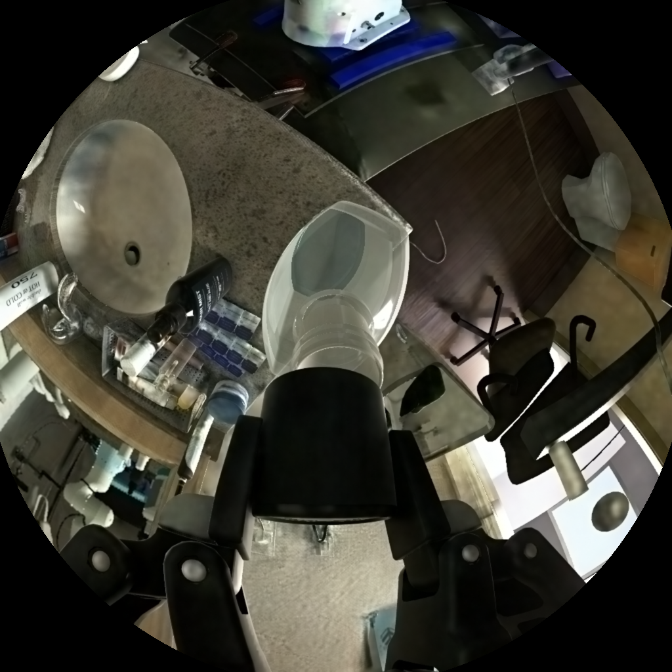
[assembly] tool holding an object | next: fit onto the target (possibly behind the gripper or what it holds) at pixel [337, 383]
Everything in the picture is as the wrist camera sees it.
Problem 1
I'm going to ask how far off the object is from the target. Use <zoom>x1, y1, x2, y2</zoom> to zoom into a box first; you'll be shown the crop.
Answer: <zoom>160, 290, 440, 570</zoom>
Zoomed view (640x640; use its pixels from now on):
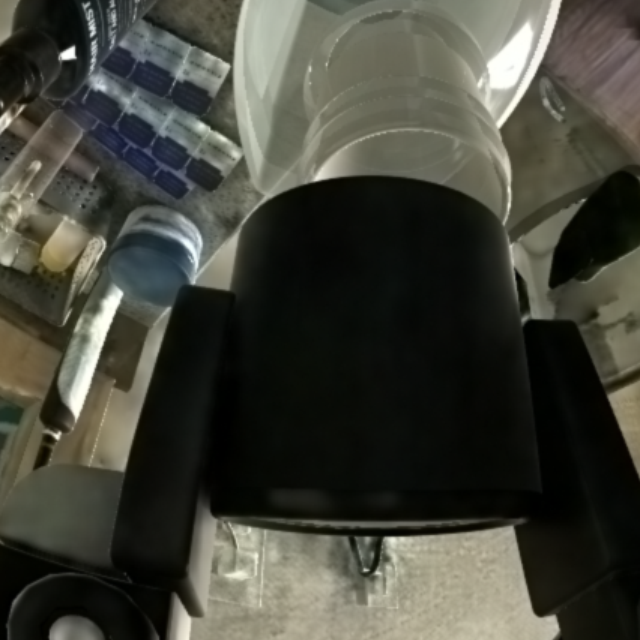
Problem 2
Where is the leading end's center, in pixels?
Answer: [373, 257]
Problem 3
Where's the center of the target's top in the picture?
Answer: [406, 213]
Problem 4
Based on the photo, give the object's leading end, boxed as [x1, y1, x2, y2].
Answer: [238, 172, 508, 314]
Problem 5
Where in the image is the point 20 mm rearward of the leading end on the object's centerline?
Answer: [372, 381]
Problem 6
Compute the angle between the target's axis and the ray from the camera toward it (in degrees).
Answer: 42
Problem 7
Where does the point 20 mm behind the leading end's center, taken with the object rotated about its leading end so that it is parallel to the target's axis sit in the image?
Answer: [376, 367]
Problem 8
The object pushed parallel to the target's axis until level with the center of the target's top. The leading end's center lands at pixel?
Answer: [372, 226]
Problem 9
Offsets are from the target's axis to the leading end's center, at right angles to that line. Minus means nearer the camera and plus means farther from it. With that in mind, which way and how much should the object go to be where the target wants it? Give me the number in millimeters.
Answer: -2.5 mm
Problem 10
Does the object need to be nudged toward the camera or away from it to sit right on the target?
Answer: Toward it
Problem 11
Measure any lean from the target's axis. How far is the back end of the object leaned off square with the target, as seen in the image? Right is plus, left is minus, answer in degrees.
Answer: -2°
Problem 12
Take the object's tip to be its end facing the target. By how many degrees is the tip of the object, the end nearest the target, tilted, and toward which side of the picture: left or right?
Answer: 2° to the right
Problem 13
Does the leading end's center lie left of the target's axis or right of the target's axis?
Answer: Left
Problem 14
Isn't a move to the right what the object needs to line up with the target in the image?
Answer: Yes
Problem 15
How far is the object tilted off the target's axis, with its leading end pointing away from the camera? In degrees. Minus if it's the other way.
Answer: -12
